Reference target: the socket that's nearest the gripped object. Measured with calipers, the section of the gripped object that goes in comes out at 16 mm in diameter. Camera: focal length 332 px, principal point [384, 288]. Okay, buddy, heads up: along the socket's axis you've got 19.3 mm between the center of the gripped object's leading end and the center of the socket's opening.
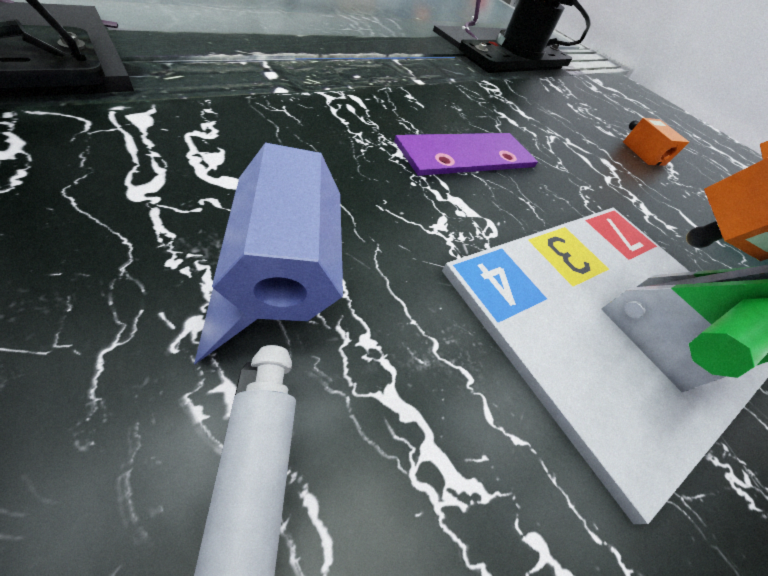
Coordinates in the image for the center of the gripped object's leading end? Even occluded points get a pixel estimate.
[274, 350]
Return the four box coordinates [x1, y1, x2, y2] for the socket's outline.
[253, 277, 306, 306]
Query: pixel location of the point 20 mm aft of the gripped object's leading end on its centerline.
[261, 421]
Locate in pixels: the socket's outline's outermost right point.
[306, 295]
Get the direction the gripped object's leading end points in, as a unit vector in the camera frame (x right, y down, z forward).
[-0.02, -0.83, 0.55]
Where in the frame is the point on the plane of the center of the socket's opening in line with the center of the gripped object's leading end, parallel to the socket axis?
[279, 296]
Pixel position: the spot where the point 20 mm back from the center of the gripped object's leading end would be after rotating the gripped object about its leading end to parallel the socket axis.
[267, 420]
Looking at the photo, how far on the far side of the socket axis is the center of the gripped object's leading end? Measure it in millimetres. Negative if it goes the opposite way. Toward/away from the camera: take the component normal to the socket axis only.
+2
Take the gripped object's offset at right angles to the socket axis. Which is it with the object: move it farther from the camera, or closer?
Move it closer to the camera, 2 mm.
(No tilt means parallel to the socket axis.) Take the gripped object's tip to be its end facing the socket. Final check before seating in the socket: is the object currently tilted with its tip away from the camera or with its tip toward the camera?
It is tilted with its tip 3° toward the camera.
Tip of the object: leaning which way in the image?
Right
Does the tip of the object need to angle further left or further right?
Further left
